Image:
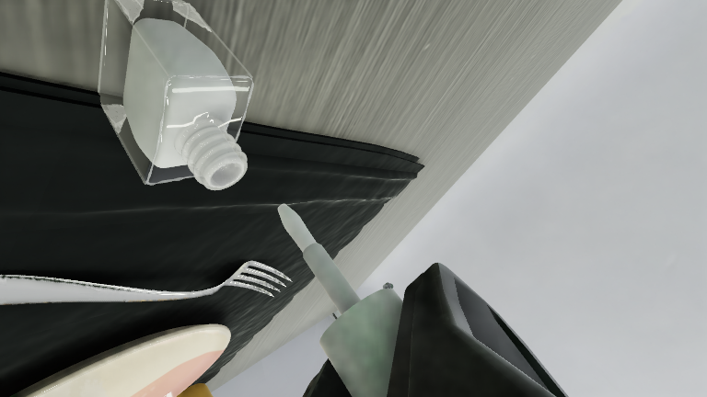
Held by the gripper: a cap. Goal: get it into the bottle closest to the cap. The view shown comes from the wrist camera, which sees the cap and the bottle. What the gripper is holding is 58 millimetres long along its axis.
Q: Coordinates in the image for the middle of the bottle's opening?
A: (227, 175)
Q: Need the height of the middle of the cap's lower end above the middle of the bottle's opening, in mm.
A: 14.5 mm
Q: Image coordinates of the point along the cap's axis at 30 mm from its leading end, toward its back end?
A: (366, 330)
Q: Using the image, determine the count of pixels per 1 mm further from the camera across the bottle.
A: 2.5
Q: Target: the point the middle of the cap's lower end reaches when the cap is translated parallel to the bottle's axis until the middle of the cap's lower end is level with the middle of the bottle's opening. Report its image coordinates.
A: (246, 158)
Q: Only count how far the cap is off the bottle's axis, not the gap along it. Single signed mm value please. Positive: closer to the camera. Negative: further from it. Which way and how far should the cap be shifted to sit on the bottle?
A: -1.7
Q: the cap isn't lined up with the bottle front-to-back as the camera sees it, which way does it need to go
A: back, away from the camera
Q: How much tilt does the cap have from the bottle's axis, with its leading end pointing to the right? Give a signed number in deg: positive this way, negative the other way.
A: 1.4
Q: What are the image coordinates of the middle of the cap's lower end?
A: (282, 207)
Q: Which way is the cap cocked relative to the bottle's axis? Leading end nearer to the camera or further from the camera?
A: Further
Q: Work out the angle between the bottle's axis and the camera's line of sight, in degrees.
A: 58.1 deg
